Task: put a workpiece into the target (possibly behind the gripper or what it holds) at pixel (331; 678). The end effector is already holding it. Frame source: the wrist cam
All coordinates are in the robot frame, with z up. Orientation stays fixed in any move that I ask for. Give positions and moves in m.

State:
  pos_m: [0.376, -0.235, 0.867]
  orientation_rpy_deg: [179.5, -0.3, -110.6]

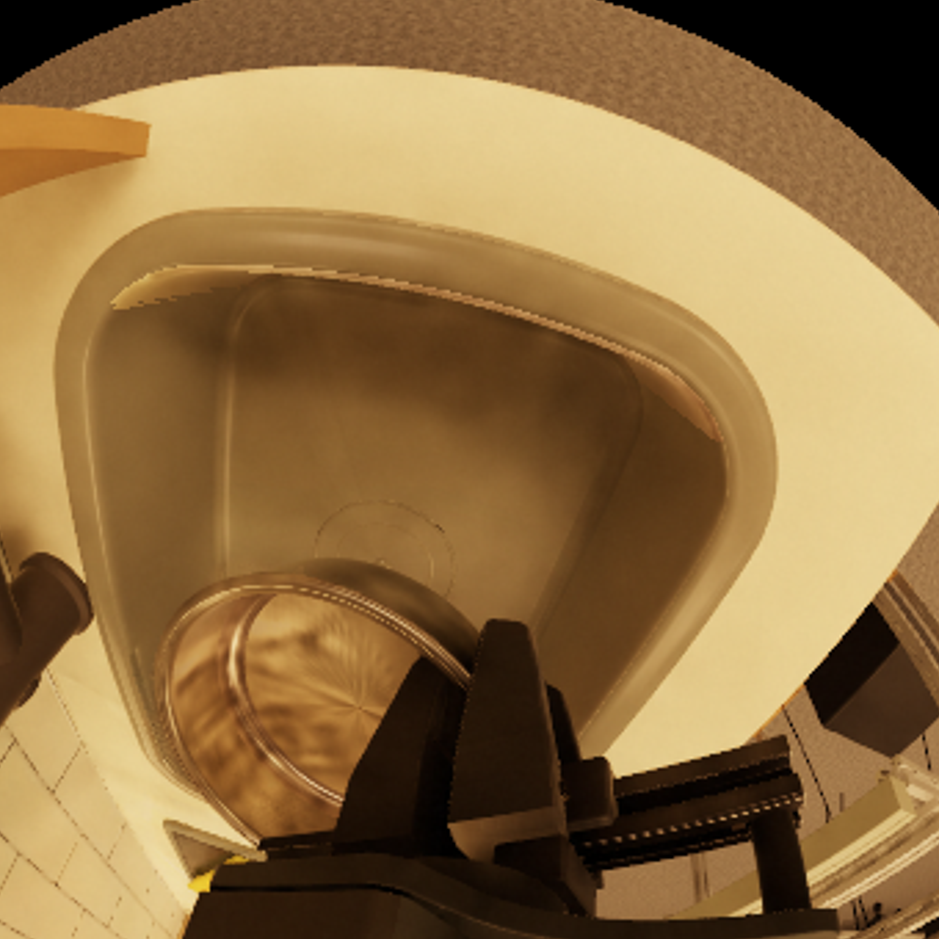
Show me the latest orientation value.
[179.5, -0.3, -110.6]
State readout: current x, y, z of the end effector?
[0.376, -0.235, 0.867]
